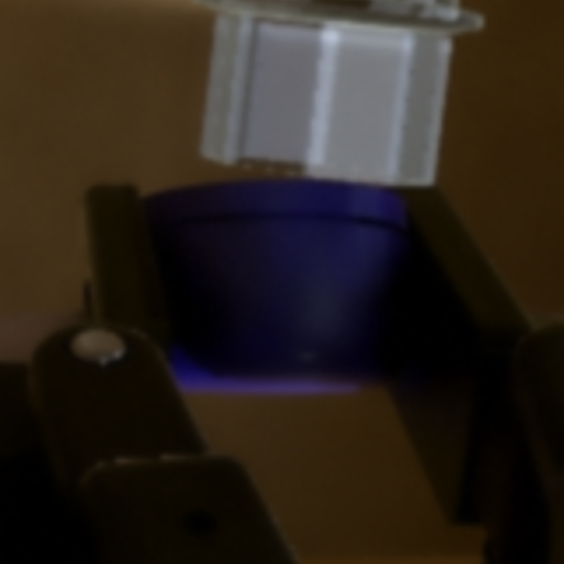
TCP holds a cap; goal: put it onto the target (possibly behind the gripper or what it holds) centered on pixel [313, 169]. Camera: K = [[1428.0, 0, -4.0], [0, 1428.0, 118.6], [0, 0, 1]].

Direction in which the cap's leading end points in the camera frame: [0.01, -0.97, 0.25]
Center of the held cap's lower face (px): (264, 207)
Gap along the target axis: 5 mm
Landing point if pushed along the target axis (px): (269, 164)

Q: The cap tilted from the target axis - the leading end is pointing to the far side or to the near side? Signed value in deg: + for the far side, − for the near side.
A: 16

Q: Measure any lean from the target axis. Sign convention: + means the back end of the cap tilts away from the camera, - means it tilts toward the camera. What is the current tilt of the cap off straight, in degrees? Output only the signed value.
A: -16
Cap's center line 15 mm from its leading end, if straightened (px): (248, 337)
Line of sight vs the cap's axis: 79°

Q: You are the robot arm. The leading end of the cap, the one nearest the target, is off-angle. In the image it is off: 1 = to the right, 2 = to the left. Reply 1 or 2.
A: 2

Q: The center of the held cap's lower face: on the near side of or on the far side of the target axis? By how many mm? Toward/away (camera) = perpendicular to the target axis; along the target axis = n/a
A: Hard to tell from this view: somewhere between 19 mm to the near side and 8 mm to the far side. A closer look or another angle would help.

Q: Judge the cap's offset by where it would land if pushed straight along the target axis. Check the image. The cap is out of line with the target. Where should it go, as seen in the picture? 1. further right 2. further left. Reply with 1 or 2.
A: 1
